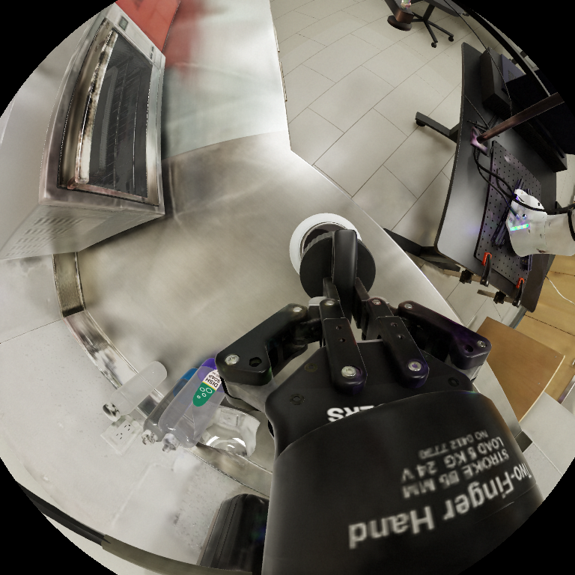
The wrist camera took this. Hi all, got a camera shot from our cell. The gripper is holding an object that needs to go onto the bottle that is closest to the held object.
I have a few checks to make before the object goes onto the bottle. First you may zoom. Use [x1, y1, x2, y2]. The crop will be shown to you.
[250, 200, 400, 350]
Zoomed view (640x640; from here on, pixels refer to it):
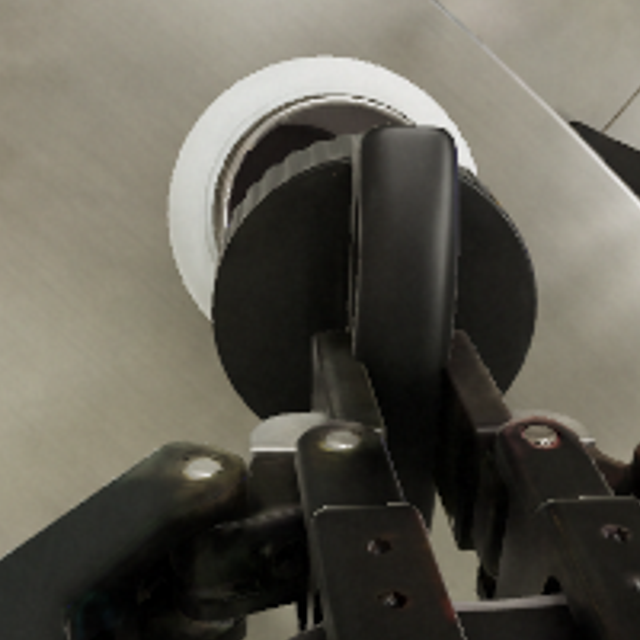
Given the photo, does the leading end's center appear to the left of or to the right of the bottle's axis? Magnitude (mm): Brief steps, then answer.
Leading end at (368, 283), bottle at (340, 216)
Gap along the axis ≈ 22.4 mm
Pushed straight on, it lands at (356, 275)
Its miss has a component of 17.7 px right
Scale that way ≈ 4.04 px/mm
Offset = 17.7 / 4.04 = 4.4 mm
=> right, 4.4 mm
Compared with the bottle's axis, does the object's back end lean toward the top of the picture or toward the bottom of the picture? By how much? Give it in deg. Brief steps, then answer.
Leading end at (368, 283)
50 mm back along its center line: (392, 380)
If it were straight, that would be at (404, 307)
The difference has a component of 75.6 px toward the bottom of the picture
At about 5.67 px/mm, that's 75.6 / 5.67 = 13.3 mm
Its back end leans asin(13.3 / 50) = 15° that way, so its leading end points toward the top of the picture
=> down, 15 degrees
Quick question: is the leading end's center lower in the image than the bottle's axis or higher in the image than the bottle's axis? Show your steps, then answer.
Leading end at (368, 283), bottle at (340, 216)
Gap along the axis ≈ 22.4 mm
Pushed straight on, it lands at (356, 275)
Its miss has a component of 59.0 px toward the bottom of the picture
Scale that way ≈ 4.07 px/mm
Offset = 59.0 / 4.07 = 14.5 mm
=> lower
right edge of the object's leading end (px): (516, 288)
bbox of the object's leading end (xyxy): [216, 133, 517, 418]
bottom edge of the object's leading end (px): (360, 419)
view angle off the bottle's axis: 6 degrees
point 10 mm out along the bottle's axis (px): (344, 217)
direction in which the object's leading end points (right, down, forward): [0.11, -0.43, 0.90]
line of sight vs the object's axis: 21 degrees
